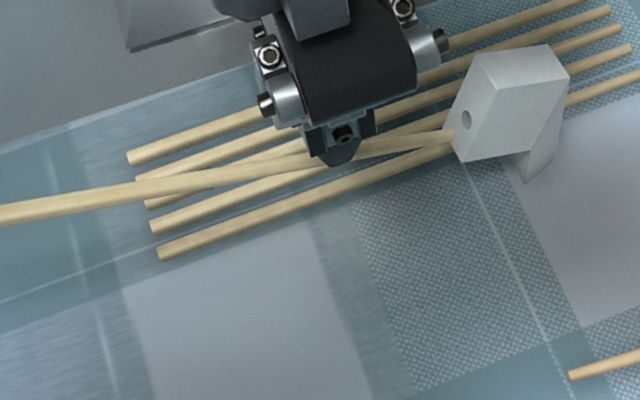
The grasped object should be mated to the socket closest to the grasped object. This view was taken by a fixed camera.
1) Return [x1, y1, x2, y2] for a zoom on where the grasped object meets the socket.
[360, 70, 530, 240]
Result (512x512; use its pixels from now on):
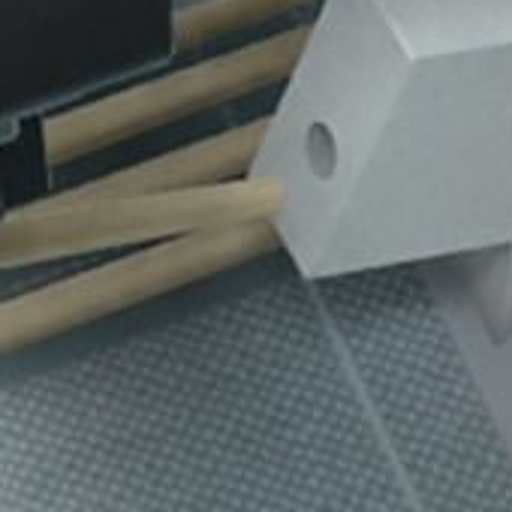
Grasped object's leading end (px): [279, 193]
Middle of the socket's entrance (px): [320, 150]
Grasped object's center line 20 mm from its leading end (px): [116, 223]
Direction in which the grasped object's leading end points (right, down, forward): [0.91, -0.18, 0.37]
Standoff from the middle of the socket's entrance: 11 mm
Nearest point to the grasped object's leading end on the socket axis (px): [238, 164]
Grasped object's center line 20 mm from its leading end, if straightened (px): [118, 221]
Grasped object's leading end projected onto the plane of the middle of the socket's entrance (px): [362, 179]
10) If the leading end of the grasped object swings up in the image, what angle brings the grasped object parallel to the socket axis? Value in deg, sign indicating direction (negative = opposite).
0
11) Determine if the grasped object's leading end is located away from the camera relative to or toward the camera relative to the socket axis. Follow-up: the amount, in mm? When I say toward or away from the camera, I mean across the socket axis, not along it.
8 mm toward
